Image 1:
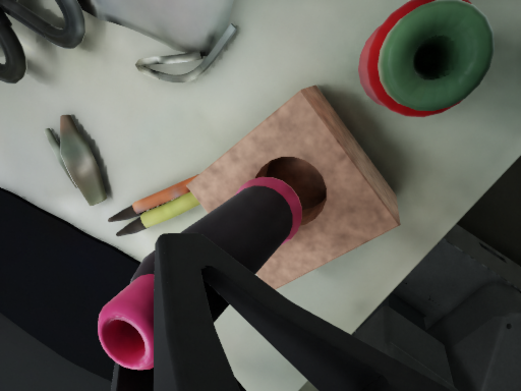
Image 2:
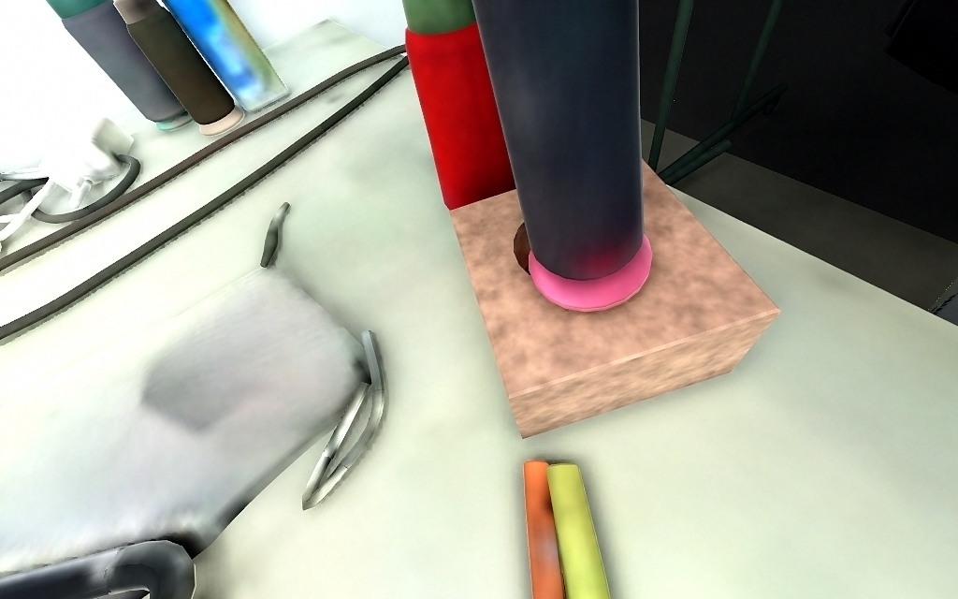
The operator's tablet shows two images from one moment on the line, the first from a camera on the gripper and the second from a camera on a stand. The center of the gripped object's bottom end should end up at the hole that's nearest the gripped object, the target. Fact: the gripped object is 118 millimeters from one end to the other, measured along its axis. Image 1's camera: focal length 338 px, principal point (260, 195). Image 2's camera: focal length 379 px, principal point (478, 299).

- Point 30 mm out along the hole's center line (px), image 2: (567, 175)
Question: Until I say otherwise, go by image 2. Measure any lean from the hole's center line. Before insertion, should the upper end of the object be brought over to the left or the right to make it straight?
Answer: right
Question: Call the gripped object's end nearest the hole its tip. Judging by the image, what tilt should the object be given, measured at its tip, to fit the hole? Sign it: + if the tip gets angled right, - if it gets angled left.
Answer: -6°
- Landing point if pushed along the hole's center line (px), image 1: (269, 208)
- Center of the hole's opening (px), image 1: (288, 193)
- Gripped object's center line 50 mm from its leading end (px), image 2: (574, 130)
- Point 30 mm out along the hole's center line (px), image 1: (273, 214)
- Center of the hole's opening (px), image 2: (567, 241)
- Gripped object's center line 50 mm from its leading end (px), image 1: (230, 244)
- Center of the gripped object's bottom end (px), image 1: (267, 211)
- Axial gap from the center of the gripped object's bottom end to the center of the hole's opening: 3.9 mm
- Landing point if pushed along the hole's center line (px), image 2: (587, 269)
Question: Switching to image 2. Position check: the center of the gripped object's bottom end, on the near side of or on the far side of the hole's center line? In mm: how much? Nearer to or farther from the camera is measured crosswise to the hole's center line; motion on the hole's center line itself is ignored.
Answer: Near side, 13.3 mm
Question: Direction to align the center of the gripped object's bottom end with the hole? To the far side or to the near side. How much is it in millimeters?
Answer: Far side, 13.3 mm
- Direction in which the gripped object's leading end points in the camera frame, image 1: [0.33, -0.24, 0.91]
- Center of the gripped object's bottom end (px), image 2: (587, 262)
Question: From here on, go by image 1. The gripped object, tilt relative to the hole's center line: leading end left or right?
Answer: Right
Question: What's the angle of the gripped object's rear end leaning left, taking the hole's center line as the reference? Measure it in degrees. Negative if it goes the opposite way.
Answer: 2
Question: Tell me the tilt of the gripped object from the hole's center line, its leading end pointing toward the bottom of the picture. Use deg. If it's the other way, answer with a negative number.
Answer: 6
